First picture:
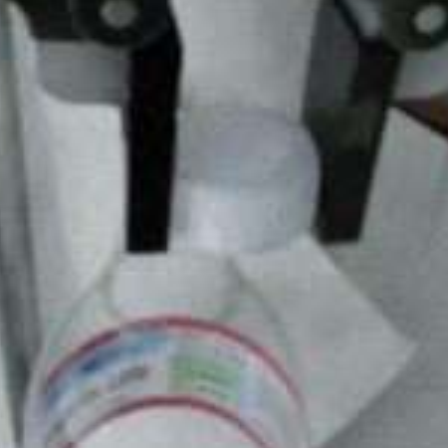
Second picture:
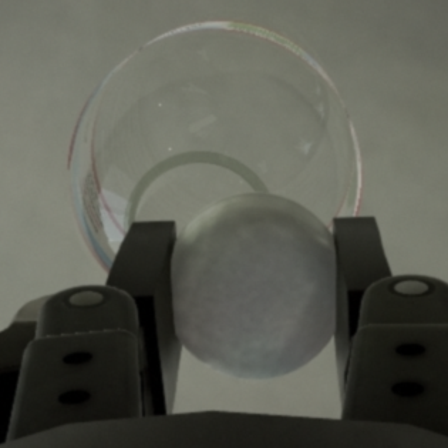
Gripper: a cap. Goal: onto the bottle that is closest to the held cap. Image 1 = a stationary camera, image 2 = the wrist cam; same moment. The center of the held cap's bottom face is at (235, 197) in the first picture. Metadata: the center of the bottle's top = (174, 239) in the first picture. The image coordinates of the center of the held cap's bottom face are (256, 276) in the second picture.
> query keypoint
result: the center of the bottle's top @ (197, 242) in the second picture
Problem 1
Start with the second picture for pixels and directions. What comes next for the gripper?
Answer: Move the cap 10 mm to the left and 3 mm toward the top of the picture. Then slide it straight on.
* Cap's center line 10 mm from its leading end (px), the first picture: (239, 151)
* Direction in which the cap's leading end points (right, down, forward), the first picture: [-0.07, 0.88, 0.48]
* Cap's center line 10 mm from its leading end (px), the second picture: (254, 295)
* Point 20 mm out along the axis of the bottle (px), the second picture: (188, 273)
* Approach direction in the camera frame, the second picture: [0.00, -0.26, 0.97]
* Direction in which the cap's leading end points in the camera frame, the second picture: [0.00, -0.28, 0.96]
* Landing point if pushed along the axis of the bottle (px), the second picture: (257, 258)
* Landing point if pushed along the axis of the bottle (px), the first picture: (231, 248)
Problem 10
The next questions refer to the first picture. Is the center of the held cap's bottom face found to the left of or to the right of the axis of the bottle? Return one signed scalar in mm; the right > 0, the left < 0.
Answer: 11
